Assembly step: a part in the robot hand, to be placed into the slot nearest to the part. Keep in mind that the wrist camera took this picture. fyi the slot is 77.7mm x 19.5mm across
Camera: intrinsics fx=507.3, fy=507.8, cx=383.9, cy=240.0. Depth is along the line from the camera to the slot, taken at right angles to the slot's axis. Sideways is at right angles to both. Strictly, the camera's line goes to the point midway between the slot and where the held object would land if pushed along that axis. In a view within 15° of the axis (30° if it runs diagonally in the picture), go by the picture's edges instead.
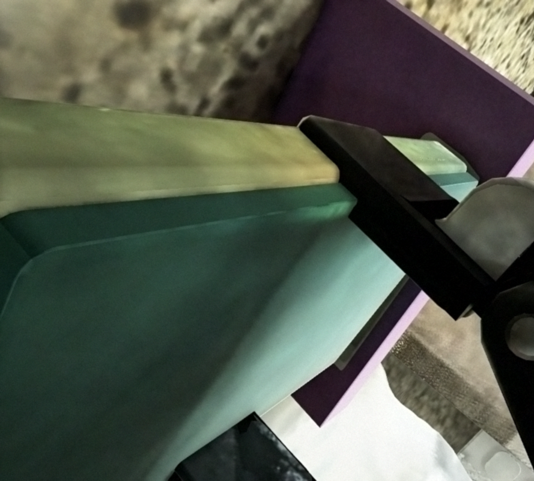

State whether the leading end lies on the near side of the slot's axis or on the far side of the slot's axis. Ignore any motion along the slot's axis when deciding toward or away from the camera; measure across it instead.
near side
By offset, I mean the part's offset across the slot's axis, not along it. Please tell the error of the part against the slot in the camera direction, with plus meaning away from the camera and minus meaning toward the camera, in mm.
-5.4 mm
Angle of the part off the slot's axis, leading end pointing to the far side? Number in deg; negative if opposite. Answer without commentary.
7
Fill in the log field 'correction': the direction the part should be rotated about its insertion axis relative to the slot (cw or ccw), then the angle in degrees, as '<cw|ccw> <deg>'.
ccw 2
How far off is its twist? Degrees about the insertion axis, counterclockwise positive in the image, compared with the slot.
-2
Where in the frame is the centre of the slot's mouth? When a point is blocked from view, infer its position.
[380, 262]
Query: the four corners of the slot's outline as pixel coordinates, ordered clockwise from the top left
[422, 139], [475, 181], [344, 364], [306, 324]
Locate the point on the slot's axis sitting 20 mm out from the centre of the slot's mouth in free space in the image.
[343, 277]
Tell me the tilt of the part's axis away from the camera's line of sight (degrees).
27°
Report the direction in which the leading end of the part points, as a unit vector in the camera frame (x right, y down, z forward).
[0.41, -0.14, 0.90]
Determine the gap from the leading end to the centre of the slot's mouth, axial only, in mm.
7.0 mm
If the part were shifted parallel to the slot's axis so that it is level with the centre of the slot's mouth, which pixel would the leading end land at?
[393, 255]
